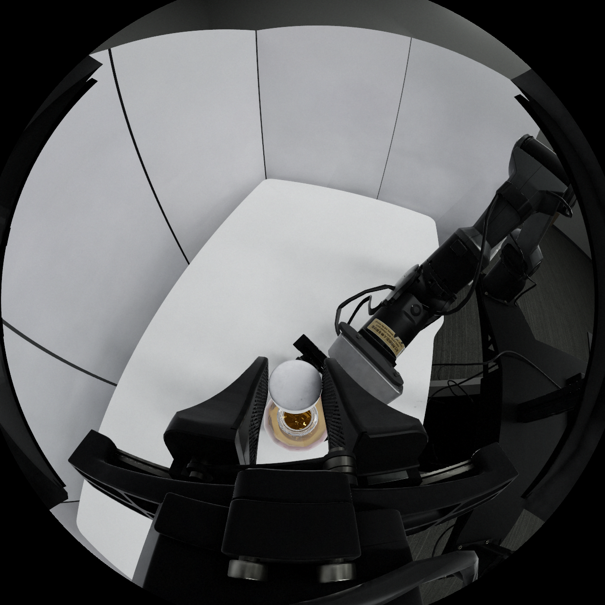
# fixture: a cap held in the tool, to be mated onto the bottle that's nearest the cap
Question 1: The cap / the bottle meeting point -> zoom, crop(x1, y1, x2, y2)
crop(230, 330, 350, 450)
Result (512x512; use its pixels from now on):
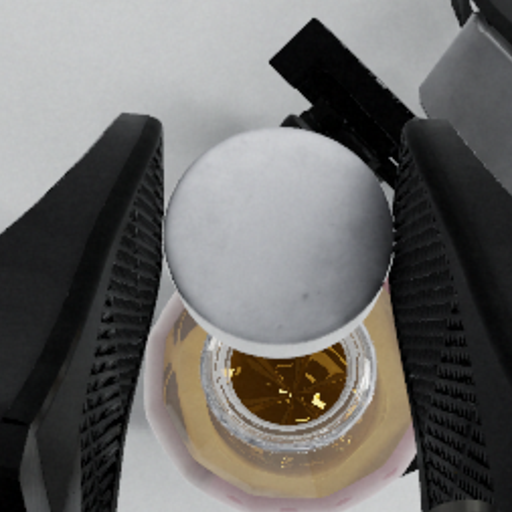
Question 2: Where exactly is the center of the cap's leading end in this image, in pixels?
(278, 254)
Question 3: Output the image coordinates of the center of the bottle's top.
(285, 365)
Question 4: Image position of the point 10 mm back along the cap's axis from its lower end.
(278, 235)
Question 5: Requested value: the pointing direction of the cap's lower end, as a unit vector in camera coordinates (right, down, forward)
[-0.02, 0.60, 0.80]
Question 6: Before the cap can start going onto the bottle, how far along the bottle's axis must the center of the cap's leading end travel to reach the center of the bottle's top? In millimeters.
Unclear when looking along the axis: roughly 19 to 35 mm. A look from the side would settle it.
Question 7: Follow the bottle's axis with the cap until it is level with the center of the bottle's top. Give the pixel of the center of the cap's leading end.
(281, 275)
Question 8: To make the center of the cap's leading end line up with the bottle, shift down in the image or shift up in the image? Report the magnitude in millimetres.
Down, 14.8 mm
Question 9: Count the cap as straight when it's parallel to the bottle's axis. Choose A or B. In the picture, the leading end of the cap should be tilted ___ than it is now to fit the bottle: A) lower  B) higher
B
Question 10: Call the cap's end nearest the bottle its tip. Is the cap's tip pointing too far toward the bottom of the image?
Yes
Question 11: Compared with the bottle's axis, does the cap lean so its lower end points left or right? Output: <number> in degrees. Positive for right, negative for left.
-1
